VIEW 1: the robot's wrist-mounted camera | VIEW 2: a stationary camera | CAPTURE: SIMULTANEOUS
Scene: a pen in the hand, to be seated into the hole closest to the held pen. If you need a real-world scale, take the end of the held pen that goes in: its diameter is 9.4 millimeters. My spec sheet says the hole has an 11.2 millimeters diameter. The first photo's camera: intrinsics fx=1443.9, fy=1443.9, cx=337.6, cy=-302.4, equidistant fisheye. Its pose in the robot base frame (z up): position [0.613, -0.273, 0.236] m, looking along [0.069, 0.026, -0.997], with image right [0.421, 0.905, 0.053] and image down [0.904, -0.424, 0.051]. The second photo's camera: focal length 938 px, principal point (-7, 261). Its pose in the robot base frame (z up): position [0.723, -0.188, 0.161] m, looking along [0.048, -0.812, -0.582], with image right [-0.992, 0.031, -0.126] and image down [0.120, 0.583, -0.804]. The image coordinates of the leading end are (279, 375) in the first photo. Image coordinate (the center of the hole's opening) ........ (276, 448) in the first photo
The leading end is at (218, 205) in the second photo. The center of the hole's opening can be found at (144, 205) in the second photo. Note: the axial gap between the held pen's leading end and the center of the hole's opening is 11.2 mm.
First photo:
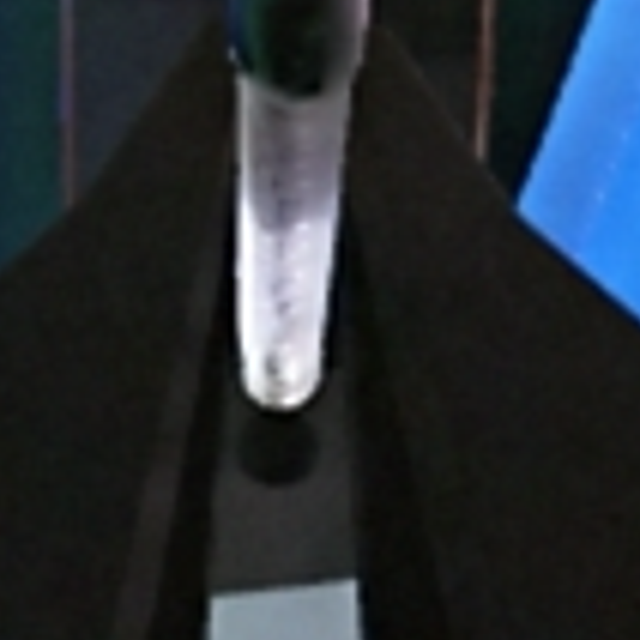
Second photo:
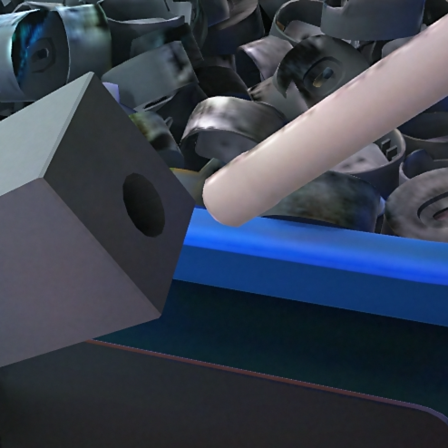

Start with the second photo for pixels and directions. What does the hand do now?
Swing the pen's tail end 10.7° down in the image and 4.1° away from the camera, pivoting on its leading end. Shift the pen 4.5 mm up in the image and 1.7 mm toward the camera. Then push it straight in.
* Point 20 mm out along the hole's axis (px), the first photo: (280, 375)
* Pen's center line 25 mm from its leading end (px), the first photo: (283, 308)
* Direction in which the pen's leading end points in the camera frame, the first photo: [-0.05, 0.69, 0.72]
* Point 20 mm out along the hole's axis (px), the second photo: (252, 160)
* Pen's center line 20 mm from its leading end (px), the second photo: (322, 137)
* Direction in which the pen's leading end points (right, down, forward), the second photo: [-0.57, 0.44, 0.69]
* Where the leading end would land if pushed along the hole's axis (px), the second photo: (159, 228)
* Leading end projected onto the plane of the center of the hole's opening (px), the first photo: (277, 415)
